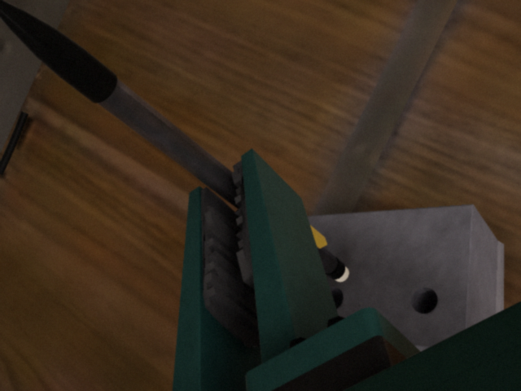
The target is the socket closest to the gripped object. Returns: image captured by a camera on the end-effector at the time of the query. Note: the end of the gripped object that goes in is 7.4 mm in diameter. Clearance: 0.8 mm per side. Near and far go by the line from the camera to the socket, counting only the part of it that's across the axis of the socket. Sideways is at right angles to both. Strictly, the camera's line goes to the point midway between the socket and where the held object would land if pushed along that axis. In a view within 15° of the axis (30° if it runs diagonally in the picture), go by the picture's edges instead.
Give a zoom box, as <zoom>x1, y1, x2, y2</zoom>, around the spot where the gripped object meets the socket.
<zoom>280, 200, 410, 330</zoom>
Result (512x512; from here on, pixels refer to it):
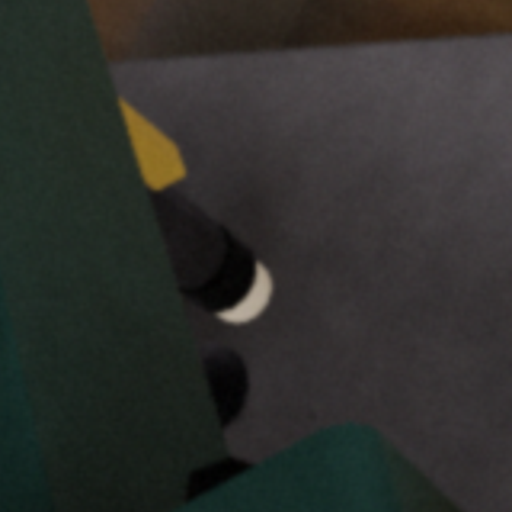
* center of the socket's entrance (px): (204, 388)
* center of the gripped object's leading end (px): (244, 294)
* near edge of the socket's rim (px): (238, 414)
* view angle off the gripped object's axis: 34.1°
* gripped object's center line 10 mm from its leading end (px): (195, 255)
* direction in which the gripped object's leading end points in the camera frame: [0.55, 0.45, 0.71]
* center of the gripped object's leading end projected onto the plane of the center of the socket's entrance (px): (248, 297)

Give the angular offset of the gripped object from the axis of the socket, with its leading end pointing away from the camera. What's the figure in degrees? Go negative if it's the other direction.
-1.0

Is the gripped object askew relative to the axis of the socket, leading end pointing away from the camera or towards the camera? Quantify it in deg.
towards, 1.0°

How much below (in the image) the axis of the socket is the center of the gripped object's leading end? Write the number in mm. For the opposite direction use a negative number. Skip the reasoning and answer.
-9

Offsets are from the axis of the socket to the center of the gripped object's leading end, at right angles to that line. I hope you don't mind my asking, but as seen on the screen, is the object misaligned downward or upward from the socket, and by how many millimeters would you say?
Upward, 9 mm
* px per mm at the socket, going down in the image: 10.7
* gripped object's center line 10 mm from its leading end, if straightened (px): (196, 257)
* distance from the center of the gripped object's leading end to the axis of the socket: 10 mm
